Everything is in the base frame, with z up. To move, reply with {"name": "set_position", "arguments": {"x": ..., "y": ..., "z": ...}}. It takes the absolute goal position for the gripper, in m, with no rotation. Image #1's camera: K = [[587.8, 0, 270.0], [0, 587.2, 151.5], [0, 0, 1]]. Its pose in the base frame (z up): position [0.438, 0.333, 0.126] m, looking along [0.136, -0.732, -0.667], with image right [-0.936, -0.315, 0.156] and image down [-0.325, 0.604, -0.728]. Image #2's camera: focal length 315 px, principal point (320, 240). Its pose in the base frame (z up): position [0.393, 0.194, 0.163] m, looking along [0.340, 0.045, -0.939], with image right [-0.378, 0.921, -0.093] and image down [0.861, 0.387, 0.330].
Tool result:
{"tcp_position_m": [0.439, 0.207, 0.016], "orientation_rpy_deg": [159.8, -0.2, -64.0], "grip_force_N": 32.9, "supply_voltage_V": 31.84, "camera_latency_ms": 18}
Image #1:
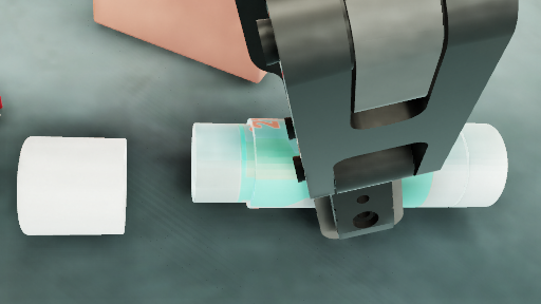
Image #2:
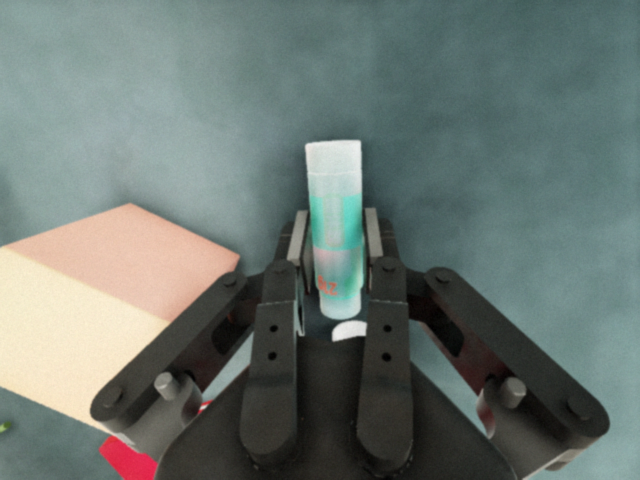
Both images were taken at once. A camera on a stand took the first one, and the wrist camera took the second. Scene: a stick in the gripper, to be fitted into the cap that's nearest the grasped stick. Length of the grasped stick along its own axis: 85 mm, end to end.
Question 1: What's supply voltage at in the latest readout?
31.84 V
